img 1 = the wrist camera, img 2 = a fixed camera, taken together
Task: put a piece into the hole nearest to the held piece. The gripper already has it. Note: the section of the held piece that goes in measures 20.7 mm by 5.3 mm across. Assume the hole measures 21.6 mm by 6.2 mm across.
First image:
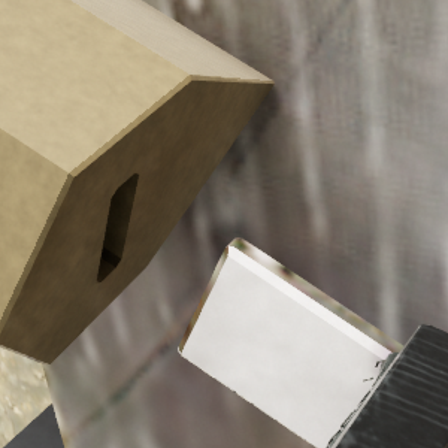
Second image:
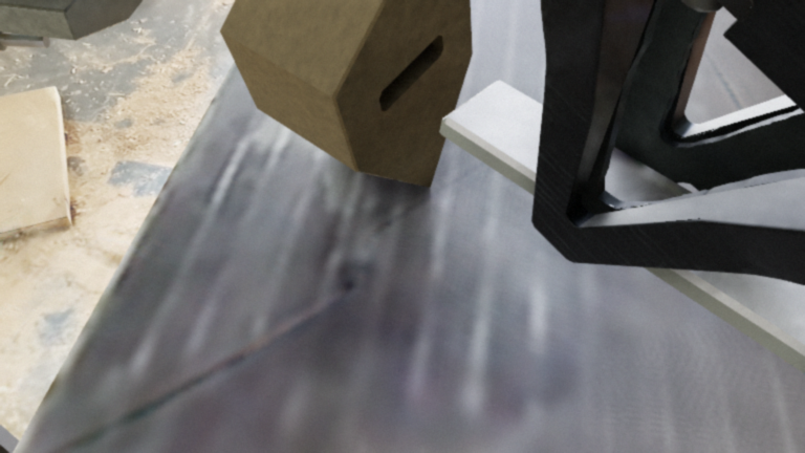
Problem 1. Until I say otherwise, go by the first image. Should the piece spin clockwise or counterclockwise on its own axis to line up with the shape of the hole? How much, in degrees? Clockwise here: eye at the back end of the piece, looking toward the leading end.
18.2° counterclockwise
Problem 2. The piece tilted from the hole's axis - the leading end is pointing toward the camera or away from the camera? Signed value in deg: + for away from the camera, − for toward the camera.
-4.9
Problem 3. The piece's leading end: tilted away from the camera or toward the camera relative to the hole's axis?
toward
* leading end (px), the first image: (202, 292)
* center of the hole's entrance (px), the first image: (116, 230)
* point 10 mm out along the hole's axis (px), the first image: (173, 268)
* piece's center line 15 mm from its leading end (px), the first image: (291, 351)
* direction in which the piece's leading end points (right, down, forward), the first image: [-0.83, -0.55, 0.06]
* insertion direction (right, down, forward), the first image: [-0.83, -0.53, 0.14]
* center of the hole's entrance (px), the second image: (412, 73)
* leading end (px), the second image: (467, 103)
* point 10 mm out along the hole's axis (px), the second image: (448, 92)
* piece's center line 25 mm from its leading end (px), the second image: (565, 168)
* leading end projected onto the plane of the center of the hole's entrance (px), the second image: (410, 73)
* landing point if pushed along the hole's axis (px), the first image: (114, 234)
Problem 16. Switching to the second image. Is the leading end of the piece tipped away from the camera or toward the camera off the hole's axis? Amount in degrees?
0.0°
